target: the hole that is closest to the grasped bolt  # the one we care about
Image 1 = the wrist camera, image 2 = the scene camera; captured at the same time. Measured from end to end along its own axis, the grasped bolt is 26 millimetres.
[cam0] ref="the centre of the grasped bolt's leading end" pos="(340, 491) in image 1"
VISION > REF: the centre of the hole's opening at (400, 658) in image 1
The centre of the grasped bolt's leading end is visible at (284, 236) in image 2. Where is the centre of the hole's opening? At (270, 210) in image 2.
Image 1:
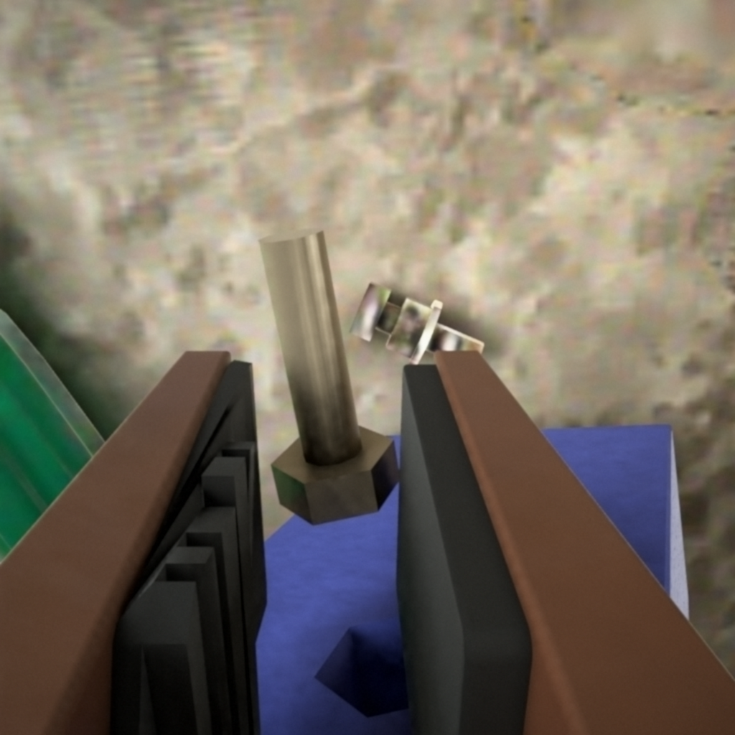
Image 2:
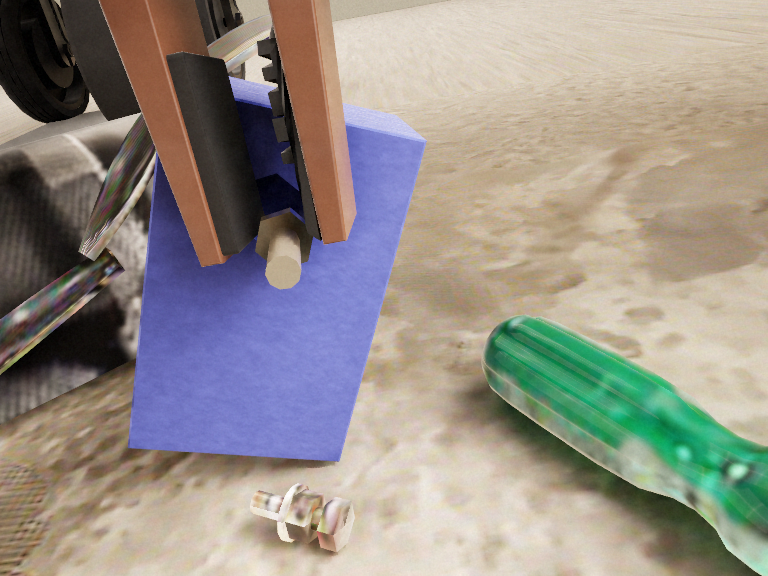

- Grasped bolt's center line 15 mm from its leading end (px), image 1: (313, 351)
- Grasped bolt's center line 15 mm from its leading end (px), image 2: (284, 255)
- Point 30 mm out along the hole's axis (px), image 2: (272, 259)
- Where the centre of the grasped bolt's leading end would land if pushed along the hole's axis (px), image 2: (281, 207)
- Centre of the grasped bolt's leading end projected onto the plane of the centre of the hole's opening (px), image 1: (374, 663)
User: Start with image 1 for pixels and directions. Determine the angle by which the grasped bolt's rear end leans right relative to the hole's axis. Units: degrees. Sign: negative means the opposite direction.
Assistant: 0
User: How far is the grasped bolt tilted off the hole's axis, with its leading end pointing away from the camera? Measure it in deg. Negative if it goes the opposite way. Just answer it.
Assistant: 8
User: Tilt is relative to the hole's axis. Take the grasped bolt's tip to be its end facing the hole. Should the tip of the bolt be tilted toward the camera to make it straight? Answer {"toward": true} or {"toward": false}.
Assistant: {"toward": true}
